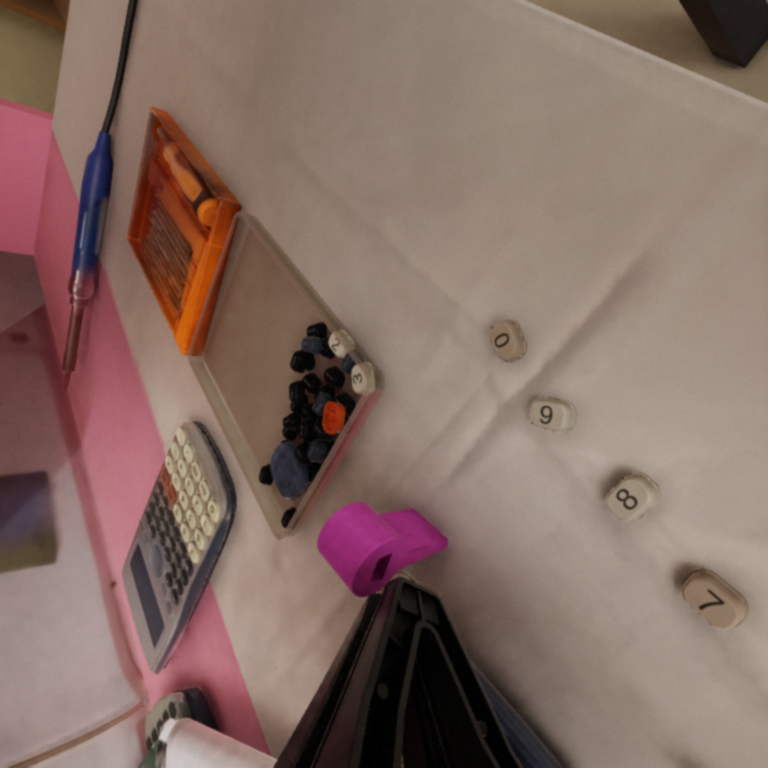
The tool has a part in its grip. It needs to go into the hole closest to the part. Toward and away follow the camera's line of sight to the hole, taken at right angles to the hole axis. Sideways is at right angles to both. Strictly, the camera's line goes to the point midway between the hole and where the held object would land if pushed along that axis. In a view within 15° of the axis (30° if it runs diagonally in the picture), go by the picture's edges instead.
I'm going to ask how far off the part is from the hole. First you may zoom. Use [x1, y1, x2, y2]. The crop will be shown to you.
[330, 510, 430, 610]
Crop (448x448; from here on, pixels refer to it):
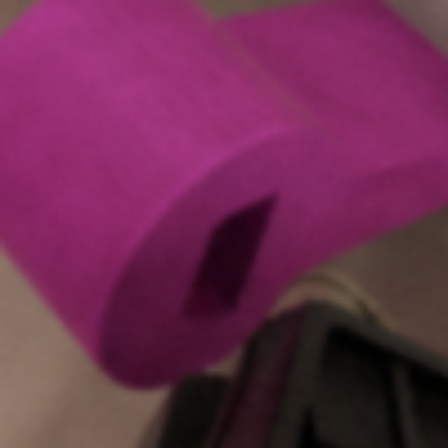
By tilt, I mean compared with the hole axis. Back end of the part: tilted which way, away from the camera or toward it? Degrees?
Away from the camera, 20.8°
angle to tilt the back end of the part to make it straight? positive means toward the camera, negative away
+20.8°
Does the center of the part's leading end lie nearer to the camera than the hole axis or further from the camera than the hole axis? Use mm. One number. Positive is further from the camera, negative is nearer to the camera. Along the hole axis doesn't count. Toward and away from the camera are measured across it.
-2.0
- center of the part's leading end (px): (268, 303)
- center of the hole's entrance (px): (227, 261)
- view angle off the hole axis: 62.1°
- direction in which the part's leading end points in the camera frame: [-0.68, -0.64, 0.36]
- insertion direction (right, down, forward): [-0.62, -0.44, 0.65]
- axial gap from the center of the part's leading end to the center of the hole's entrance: 4.8 mm
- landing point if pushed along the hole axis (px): (218, 248)
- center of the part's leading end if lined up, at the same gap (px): (277, 317)
